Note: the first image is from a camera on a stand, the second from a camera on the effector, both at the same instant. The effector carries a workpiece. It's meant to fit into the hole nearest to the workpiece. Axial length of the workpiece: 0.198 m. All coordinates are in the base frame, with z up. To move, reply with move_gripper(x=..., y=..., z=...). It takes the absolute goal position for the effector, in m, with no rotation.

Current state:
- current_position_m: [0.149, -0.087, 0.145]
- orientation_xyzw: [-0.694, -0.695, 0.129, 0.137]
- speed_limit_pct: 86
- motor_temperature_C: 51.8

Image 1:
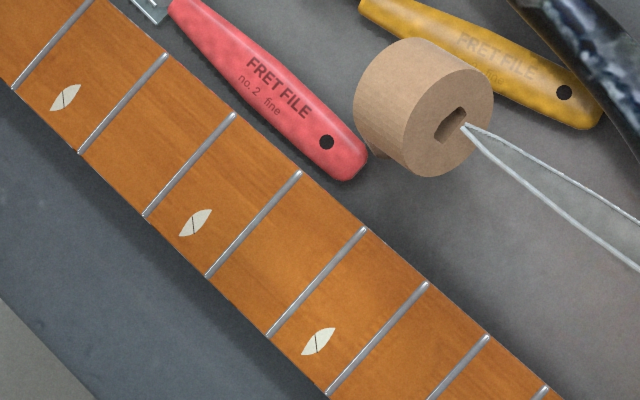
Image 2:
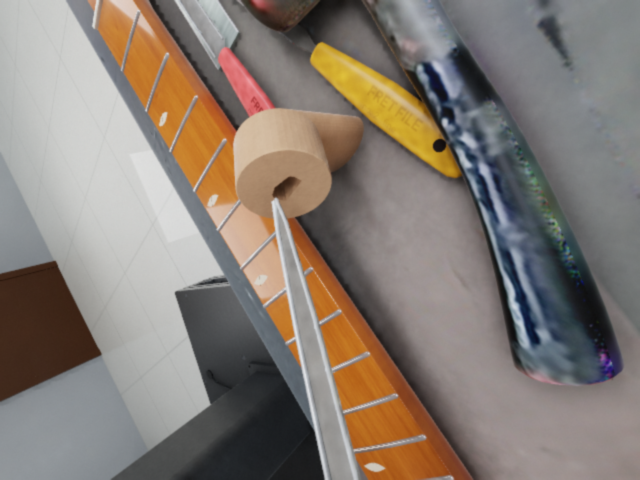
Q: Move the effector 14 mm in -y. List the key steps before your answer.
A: Now at [0.149, -0.087, 0.145]
Move by [0.000, -0.014, 0.000]
x: 0.149 + 0.000 = 0.149
y: -0.087 - 0.014 = -0.101
z: 0.145 + 0.000 = 0.145
=> move_gripper(x=0.149, y=-0.101, z=0.145)
